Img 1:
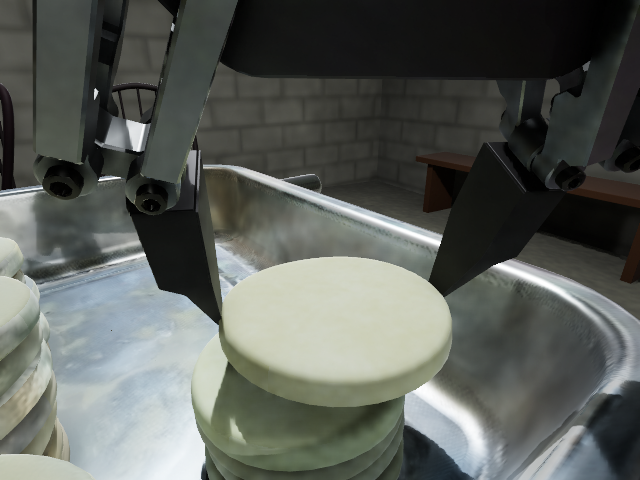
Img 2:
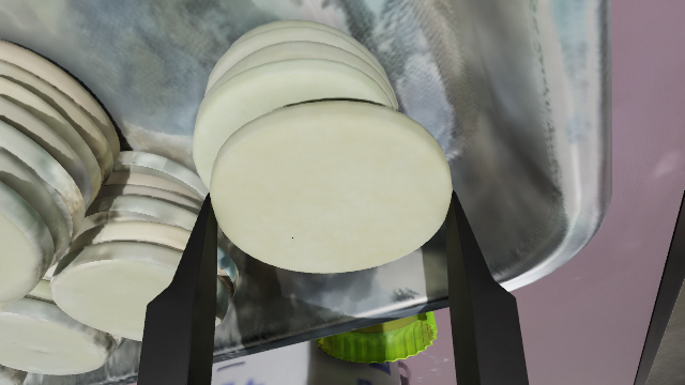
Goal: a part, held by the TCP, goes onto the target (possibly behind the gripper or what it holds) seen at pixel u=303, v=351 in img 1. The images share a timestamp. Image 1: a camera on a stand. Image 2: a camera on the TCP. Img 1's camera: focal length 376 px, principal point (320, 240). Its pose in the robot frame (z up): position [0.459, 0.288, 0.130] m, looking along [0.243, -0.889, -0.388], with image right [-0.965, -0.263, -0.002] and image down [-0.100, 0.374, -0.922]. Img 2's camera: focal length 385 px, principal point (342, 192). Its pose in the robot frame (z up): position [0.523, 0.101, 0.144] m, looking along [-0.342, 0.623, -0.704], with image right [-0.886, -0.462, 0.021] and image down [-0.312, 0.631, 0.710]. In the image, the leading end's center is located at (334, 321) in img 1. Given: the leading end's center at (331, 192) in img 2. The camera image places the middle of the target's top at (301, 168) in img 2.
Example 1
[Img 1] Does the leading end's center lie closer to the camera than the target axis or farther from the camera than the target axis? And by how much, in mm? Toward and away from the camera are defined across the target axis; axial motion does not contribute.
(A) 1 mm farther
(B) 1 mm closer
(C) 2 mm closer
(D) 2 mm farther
D
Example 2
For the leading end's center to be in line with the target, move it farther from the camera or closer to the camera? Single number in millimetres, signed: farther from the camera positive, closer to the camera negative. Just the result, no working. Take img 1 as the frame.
-2
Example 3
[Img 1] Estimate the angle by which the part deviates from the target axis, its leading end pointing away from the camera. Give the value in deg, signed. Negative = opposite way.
-0.1
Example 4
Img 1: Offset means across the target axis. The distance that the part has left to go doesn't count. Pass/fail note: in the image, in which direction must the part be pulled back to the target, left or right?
Left
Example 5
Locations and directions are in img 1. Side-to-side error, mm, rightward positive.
11 mm
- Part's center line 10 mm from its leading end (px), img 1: (335, 296)
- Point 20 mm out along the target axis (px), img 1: (302, 303)
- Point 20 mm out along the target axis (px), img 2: (297, 210)
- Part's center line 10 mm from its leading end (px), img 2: (332, 214)
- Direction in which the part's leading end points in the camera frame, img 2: [-0.03, -0.71, 0.70]
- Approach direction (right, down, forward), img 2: [-0.02, -0.71, 0.70]
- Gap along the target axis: 11 mm
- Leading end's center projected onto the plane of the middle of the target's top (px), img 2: (331, 169)
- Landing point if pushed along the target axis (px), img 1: (333, 348)
